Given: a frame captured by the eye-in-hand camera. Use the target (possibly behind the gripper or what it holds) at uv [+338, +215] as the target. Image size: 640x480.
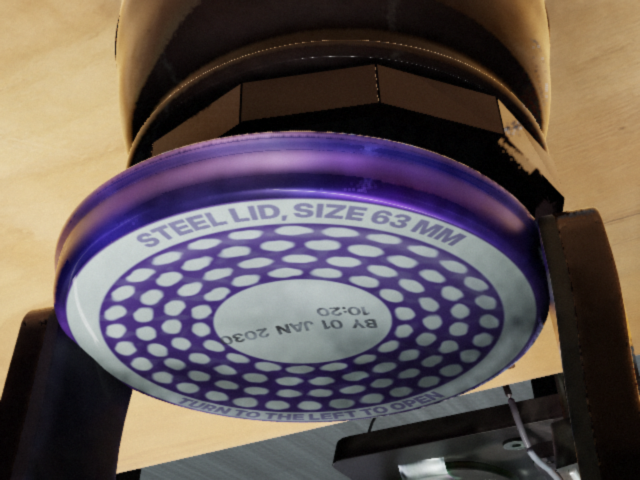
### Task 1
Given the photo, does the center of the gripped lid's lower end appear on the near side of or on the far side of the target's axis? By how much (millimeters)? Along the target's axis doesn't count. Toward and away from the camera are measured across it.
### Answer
2.9 mm to the far side
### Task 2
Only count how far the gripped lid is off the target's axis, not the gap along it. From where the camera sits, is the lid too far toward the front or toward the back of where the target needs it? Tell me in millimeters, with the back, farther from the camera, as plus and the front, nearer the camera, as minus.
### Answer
+2.9 mm
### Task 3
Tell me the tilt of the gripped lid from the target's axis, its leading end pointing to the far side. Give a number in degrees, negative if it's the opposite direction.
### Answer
-0.6
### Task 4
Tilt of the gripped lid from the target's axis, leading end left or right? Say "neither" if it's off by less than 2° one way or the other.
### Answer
neither
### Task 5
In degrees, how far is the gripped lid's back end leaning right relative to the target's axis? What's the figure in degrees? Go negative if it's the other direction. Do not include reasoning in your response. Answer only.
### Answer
-1.1
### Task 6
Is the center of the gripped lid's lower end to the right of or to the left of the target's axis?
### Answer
left
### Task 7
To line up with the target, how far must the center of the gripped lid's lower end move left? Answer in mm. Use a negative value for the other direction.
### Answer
-5.4
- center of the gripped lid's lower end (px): (303, 290)
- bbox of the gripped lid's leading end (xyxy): [55, 127, 548, 387]
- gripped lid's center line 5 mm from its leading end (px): (303, 321)
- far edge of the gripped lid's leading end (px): (310, 387)
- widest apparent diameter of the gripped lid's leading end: 493 px
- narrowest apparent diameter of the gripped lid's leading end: 259 px
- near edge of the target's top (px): (339, 53)
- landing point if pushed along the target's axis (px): (302, 228)
